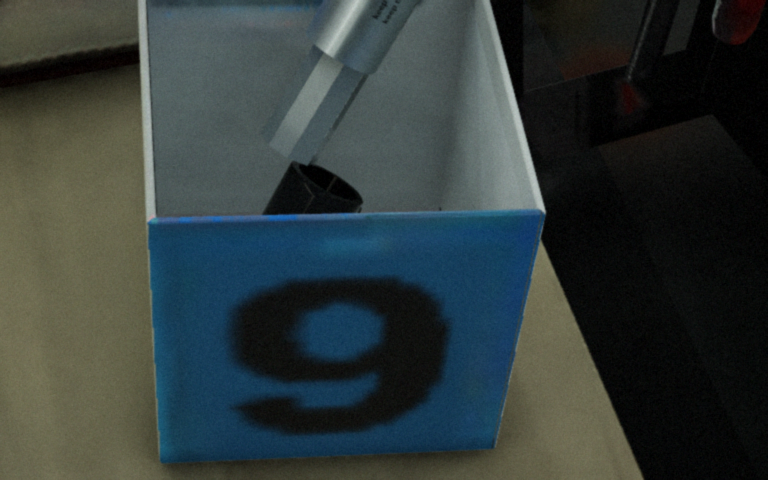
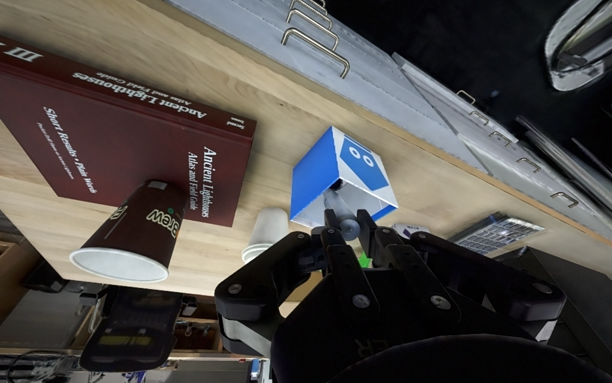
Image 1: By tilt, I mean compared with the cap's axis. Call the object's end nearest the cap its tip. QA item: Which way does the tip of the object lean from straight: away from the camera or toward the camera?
The tip leans 2° away from the camera.
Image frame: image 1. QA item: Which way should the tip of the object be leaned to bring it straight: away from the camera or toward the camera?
The tip should be leaned 2° toward the camera.
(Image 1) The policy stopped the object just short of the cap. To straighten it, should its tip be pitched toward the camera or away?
Its tip should be pitched toward the camera.
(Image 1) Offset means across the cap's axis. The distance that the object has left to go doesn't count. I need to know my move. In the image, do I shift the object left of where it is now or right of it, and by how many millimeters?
Right of it, 13.6 mm
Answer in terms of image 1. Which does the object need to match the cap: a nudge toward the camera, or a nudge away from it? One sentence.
It needs a nudge away from the camera.
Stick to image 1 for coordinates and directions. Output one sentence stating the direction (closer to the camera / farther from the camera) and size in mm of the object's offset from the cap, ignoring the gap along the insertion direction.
The object is 7.8 mm closer to the camera.
